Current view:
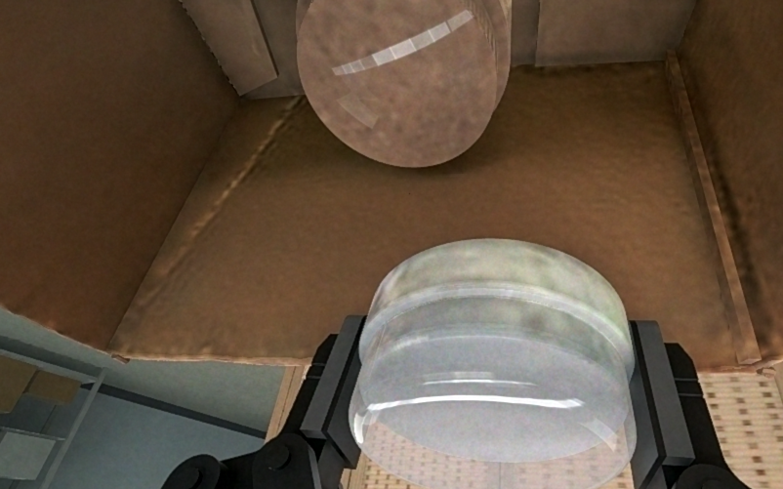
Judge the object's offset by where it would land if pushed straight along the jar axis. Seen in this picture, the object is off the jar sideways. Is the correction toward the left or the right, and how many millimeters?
Toward the left, 37 mm

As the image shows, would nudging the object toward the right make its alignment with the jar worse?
Yes

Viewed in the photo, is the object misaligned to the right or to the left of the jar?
Right

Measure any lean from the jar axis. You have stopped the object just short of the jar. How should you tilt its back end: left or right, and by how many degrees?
Right, 3.7°

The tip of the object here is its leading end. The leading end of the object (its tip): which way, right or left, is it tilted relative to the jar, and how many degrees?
Right, 3.7°

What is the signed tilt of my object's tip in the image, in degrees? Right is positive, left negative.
3.7°

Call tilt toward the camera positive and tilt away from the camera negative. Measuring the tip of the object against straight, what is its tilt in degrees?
-11.0°

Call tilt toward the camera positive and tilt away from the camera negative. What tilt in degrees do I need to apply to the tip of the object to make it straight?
+11.0°

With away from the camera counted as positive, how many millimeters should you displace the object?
-24 mm

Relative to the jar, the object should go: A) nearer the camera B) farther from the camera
A

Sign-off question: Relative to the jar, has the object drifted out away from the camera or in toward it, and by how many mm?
Out away from the camera, 24 mm
